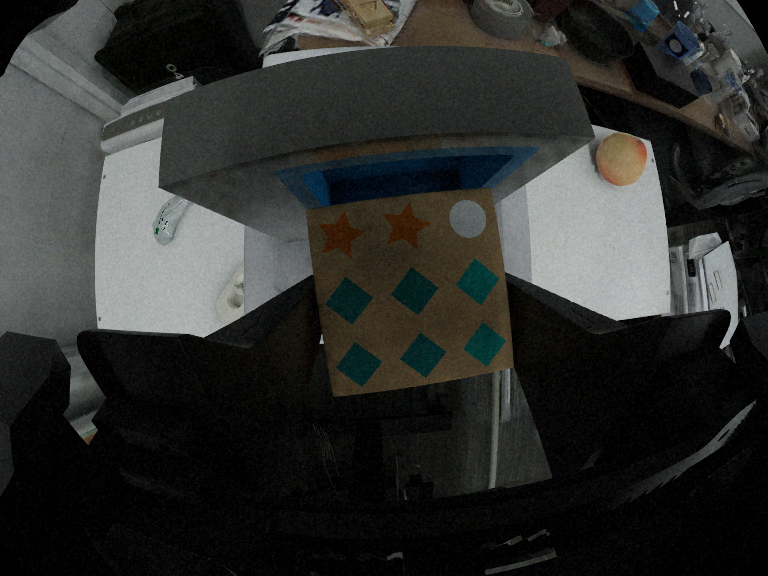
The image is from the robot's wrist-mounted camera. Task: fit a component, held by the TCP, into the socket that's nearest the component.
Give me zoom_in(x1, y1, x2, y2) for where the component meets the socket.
zoom_in(260, 0, 700, 440)
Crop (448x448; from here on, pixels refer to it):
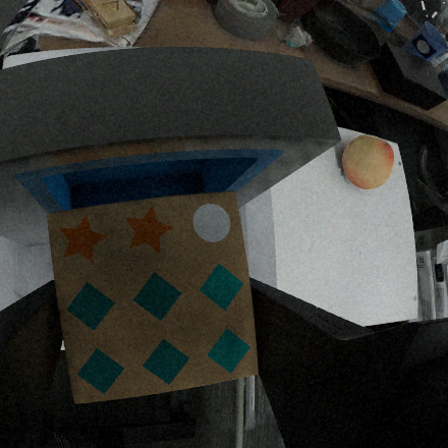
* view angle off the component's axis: 78°
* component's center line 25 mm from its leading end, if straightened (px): (147, 283)
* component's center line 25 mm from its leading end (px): (147, 283)
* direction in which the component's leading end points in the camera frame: [-0.13, -0.99, -0.02]
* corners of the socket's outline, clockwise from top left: (39, 177), (261, 157), (206, 208), (72, 223)
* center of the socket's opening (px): (146, 194)
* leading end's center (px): (138, 217)
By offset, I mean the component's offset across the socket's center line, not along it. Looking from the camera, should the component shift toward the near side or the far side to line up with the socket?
Near side
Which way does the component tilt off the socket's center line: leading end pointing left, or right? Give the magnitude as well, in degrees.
0°
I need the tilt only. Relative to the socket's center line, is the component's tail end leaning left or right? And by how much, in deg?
0°
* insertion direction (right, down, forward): [-0.13, -0.99, -0.02]
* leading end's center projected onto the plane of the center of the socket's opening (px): (136, 204)
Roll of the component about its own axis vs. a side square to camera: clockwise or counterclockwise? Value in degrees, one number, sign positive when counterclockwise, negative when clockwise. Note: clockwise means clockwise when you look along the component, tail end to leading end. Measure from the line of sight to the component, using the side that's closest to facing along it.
-5
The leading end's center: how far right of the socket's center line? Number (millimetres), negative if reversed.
-4.0
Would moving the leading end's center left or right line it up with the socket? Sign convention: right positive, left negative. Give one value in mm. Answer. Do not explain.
4.0
